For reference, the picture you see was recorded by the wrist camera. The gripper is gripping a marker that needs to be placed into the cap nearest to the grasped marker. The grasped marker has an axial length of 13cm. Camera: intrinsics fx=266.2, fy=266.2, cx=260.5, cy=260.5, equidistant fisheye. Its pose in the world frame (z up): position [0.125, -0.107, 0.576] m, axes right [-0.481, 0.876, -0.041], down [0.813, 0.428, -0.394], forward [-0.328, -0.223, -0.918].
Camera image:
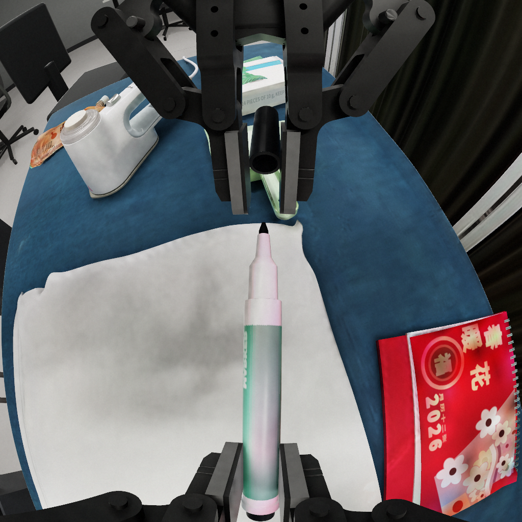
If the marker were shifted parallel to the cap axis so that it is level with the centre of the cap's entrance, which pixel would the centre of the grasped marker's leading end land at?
(265, 171)

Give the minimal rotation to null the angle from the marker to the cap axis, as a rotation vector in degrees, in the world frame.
[3, -6, -1]

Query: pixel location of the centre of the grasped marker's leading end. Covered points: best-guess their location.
(263, 222)

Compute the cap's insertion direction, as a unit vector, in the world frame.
[-0.89, -0.46, -0.02]

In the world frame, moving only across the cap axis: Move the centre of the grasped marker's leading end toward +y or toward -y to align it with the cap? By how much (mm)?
0.0 mm

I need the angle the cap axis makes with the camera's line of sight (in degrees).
45°

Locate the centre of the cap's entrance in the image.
(265, 163)

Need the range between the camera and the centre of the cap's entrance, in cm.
13.2 cm

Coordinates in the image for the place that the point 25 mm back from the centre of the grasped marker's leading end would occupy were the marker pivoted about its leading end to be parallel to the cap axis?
(261, 276)

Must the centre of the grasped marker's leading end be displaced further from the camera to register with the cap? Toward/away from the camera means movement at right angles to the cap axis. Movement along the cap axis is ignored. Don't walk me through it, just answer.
no

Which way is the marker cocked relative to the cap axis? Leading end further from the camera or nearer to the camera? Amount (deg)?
nearer, 7°

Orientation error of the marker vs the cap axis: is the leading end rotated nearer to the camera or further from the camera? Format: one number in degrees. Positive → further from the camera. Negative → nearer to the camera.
-7

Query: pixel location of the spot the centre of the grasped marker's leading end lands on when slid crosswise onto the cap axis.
(263, 216)

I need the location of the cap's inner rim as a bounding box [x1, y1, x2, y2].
[252, 154, 277, 172]

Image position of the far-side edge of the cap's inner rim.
(264, 172)

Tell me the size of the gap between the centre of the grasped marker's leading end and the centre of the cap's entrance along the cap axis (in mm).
31.1 mm
